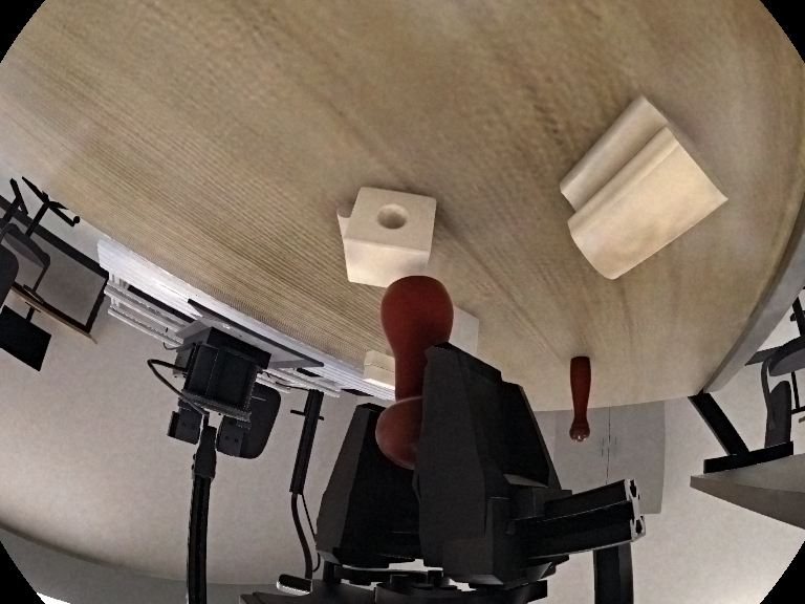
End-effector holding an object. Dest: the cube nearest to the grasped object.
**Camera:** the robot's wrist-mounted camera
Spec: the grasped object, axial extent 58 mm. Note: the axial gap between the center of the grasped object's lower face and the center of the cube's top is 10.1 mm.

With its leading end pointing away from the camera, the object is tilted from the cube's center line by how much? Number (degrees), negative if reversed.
13
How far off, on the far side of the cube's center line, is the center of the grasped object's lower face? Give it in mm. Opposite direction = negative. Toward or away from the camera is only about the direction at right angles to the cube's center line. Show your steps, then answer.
Leading end at (415, 296), cube at (383, 270)
Gap along the axis ≈ 10.1 mm
Pushed straight on, it lands at (419, 272)
Its miss has a component of 5.2 px toward the camera
Scale that way ≈ 1.42 px/mm
Offset = 5.2 / 1.42 = 3.7 mm
Final answer: -3.7
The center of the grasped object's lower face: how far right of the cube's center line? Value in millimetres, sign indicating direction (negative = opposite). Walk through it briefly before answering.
Leading end at (415, 296), cube at (383, 270)
Gap along the axis ≈ 10.1 mm
Pushed straight on, it lands at (419, 272)
Its miss has a component of 35.3 px right
Scale that way ≈ 2.72 px/mm
Offset = 35.3 / 2.72 = 13.0 mm
Final answer: 13.0
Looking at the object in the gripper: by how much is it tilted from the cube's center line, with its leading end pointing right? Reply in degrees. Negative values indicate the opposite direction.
-11
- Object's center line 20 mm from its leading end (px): (419, 345)
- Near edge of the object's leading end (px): (419, 273)
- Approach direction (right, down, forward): [0.16, -0.88, 0.44]
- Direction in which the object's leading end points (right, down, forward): [-0.05, -0.78, 0.63]
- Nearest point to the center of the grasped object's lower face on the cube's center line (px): (378, 293)
